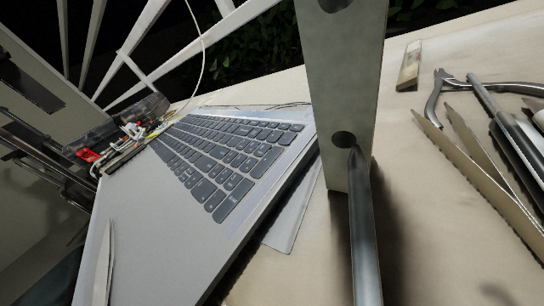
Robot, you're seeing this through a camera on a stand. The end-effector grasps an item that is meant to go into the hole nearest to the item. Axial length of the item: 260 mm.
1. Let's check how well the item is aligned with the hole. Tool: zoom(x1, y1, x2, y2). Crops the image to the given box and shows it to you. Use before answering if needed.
zoom(290, 120, 400, 230)
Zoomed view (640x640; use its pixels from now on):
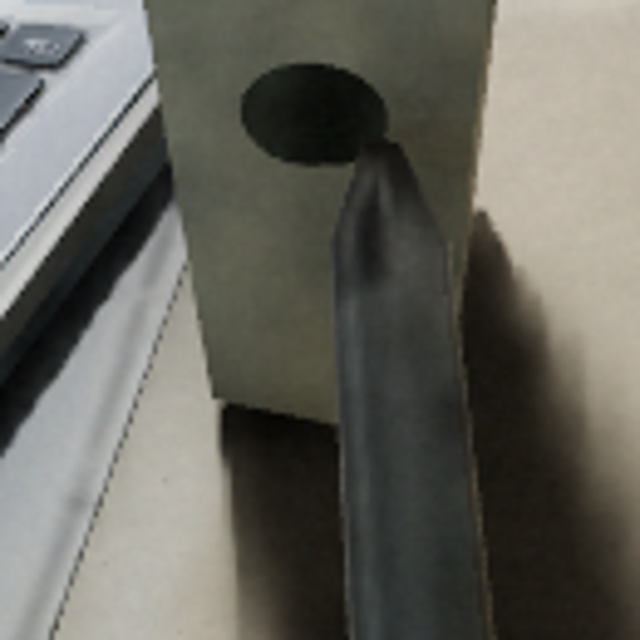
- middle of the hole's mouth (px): [311, 118]
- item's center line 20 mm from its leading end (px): [399, 397]
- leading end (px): [379, 138]

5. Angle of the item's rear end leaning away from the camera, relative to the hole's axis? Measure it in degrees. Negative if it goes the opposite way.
15

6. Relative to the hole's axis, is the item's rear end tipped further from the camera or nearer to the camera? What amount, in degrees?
15° further
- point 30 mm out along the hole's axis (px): [220, 446]
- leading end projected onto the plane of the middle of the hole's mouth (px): [380, 130]

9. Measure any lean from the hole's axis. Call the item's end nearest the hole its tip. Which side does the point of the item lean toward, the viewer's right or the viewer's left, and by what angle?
The viewer's left, 14°

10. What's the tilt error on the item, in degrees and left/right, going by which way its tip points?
14° left

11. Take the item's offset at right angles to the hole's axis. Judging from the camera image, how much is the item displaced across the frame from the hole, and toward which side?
5.0 mm toward the right
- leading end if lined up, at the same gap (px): [309, 125]
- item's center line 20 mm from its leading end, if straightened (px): [333, 349]
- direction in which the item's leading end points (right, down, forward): [0.15, -0.89, 0.44]
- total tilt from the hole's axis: 20°
